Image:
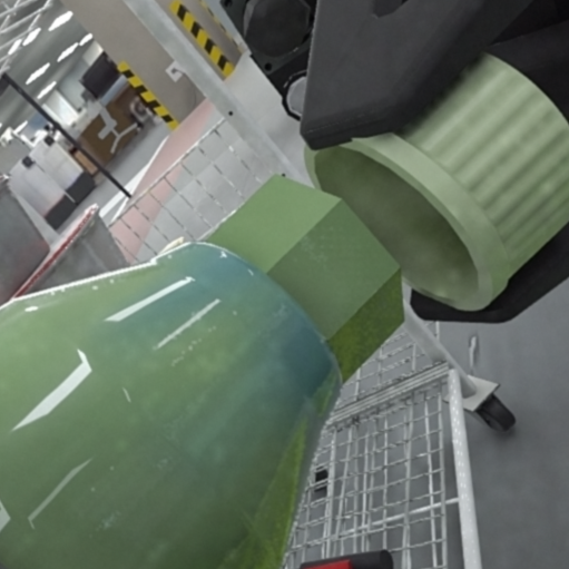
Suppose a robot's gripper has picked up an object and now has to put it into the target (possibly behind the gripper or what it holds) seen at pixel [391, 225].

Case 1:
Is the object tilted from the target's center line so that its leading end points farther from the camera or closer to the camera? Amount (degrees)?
13° farther
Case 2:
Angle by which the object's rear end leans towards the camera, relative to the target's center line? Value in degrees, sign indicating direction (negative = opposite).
13
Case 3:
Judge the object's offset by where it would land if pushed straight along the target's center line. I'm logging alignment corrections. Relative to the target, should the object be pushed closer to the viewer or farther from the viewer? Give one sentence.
It should be pushed farther from the viewer.
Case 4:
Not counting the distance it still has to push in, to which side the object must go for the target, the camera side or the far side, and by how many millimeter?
To the far side, 2 mm.
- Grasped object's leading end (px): (323,257)
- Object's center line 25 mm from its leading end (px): (193,387)
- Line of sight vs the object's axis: 64°
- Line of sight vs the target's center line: 71°
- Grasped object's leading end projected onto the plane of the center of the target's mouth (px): (376,203)
